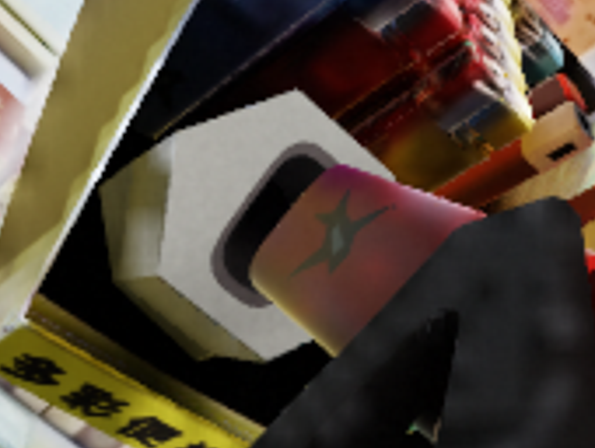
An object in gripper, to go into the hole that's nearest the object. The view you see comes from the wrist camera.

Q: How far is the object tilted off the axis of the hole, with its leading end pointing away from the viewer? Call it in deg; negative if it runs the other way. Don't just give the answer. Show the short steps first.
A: Leading end at (307, 230)
30 mm back along its center line: (387, 277)
If it were straight, that would be at (399, 212)
The difference has a component of 21.3 px toward the viewer
At about 7.14 px/mm, that's 21.3 / 7.14 = 3.0 mm
Its rear end leans asin(3.0 / 30) = 6° that way, so its leading end points away from the viewer
Answer: 6
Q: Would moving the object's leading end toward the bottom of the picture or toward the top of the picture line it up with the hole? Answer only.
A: up
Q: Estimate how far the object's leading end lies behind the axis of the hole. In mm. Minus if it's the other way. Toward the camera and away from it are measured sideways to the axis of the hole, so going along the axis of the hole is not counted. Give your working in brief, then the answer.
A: Leading end at (307, 230), hole at (282, 223)
Gap along the axis ≈ 21.8 mm
Pushed straight in, it lands at (259, 239)
Its miss has a component of 25.4 px toward the viewer
Scale that way ≈ 5.37 px/mm
Offset = 25.4 / 5.37 = 4.7 mm
Answer: -4.7
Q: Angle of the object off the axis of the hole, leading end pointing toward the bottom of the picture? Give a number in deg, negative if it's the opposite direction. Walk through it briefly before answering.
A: Leading end at (307, 230)
30 mm back along its center line: (387, 277)
If it were straight, that would be at (399, 212)
The difference has a component of 60.9 px toward the bottom of the picture
At about 8.03 px/mm, that's 60.9 / 8.03 = 7.6 mm
Its rear end leans asin(7.6 / 30) = 15° that way, so its leading end points toward the top of the picture
Answer: -15
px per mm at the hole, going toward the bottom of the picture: 5.7
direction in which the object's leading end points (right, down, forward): [-0.35, -0.14, 0.93]
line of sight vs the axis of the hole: 21°
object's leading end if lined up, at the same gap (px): (332, 211)
